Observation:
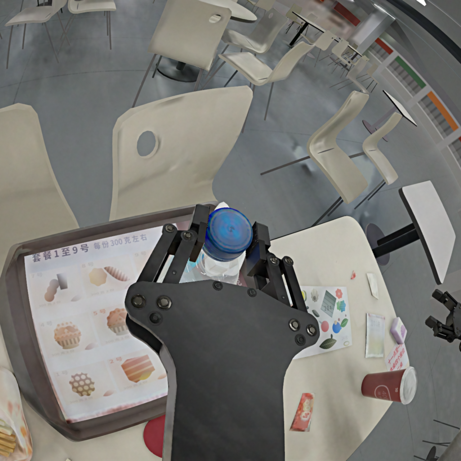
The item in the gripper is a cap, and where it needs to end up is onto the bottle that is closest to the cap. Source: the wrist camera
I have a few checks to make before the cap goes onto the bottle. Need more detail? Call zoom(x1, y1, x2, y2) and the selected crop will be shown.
zoom(120, 170, 250, 300)
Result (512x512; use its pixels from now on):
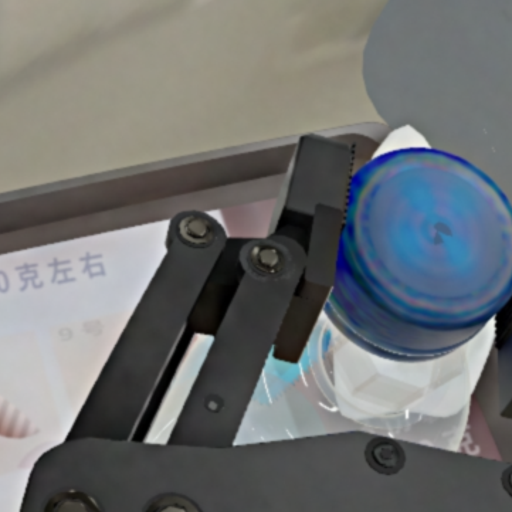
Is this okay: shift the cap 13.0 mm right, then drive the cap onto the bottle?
No. Tilt the cap's back end 4 degrees right, pivoting on its leading end. Then make that move, and slide it straight on.
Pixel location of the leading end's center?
(400, 274)
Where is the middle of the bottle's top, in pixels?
(411, 330)
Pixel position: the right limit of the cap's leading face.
(486, 286)
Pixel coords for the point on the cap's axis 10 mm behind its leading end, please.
(421, 249)
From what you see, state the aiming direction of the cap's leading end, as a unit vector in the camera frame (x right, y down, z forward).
[-0.36, 0.42, 0.84]
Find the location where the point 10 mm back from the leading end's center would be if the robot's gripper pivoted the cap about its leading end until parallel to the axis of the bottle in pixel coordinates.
(425, 251)
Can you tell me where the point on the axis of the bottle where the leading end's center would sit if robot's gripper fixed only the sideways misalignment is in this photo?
(470, 285)
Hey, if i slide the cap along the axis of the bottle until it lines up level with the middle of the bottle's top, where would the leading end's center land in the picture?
(349, 320)
